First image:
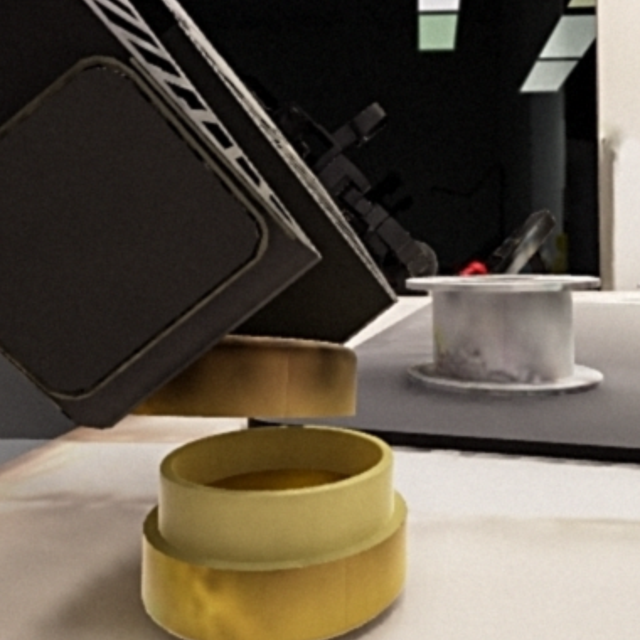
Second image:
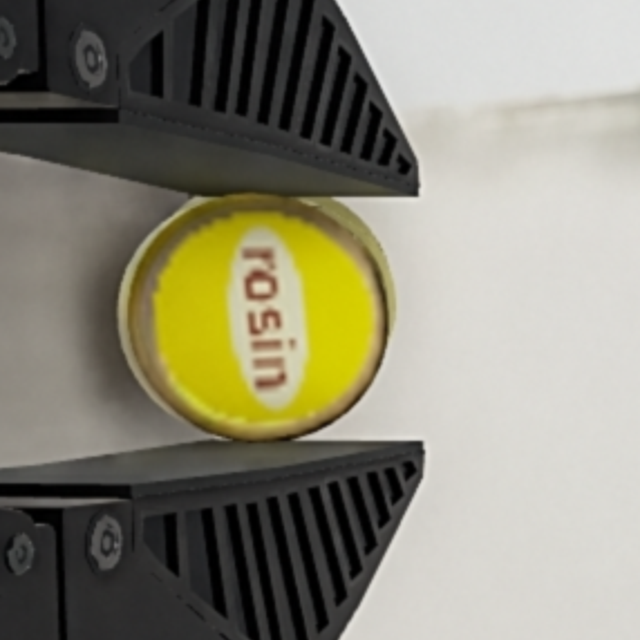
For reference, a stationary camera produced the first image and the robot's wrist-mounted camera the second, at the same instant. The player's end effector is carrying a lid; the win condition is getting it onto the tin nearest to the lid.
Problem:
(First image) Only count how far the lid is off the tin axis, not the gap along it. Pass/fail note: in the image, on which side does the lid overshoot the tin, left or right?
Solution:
Left

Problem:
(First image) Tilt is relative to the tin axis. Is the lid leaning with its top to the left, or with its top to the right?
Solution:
Top to the right

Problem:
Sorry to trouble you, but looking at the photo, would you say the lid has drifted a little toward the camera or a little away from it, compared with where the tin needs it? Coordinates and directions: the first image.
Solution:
away

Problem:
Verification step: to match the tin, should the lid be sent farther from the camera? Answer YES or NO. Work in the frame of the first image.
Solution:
NO

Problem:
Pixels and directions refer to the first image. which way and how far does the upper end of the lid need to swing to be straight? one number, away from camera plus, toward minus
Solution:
-10°
